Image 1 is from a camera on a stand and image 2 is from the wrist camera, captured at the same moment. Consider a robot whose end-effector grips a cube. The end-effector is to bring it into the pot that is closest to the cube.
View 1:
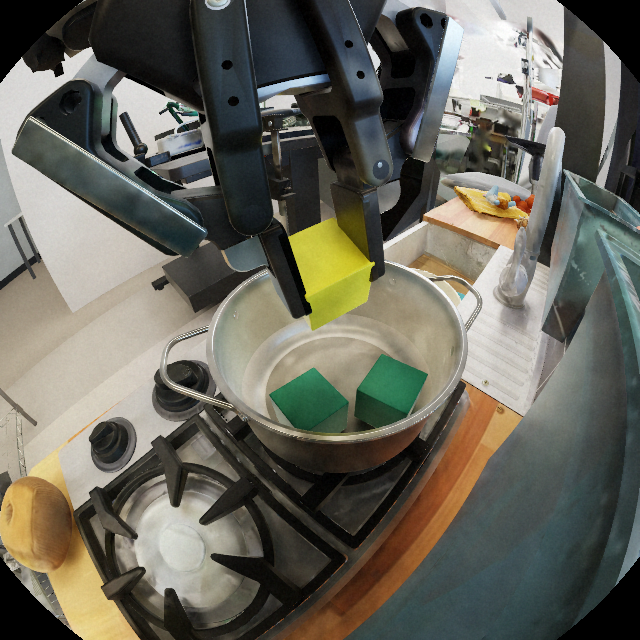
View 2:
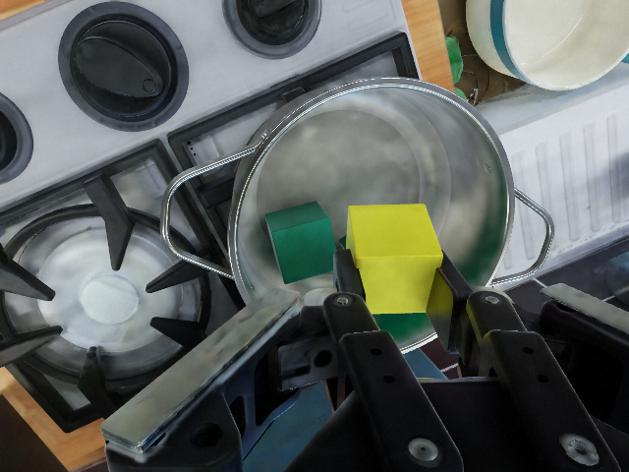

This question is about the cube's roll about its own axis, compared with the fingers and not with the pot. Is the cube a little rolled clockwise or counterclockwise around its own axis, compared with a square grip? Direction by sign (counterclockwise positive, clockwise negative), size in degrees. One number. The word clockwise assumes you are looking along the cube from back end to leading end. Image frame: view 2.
1
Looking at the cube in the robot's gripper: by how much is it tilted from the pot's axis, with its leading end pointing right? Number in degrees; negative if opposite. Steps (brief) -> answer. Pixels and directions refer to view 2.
Leading end at (382, 233)
20 mm back along its center line: (391, 268)
If it were straight, that would be at (402, 253)
The difference has a component of 9.0 px left
At about 2.61 px/mm, that's 9.0 / 2.61 = 3.4 mm
Its back end leans asin(3.4 / 20) = 10° that way, so its leading end points right
Answer: 10
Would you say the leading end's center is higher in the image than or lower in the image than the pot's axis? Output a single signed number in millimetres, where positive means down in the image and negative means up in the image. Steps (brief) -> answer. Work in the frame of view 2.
Leading end at (382, 233), pot at (379, 234)
Gap along the axis ≈ 12.4 mm
Pushed straight in, it lands at (372, 222)
Its miss has a component of 12.2 px up in the image
Scale that way ≈ 2.19 px/mm
Offset = 12.2 / 2.19 = 5.6 mm
Answer: -5.6
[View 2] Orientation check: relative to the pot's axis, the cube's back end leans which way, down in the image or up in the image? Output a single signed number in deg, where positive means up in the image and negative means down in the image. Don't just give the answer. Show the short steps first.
Leading end at (382, 233)
20 mm back along its center line: (391, 268)
If it were straight, that would be at (402, 253)
The difference has a component of 16.2 px down in the image
At about 2.51 px/mm, that's 16.2 / 2.51 = 6.5 mm
Its back end leans asin(6.5 / 20) = 19° that way, so its leading end points up in the image
Answer: -19
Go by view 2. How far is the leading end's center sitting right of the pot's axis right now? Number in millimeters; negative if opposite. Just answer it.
-3.4
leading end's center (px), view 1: (324, 292)
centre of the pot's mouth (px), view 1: (336, 316)
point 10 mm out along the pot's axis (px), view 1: (336, 300)
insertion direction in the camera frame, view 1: [0.04, 0.73, 0.68]
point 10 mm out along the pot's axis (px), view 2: (388, 243)
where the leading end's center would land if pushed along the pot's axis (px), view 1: (325, 312)
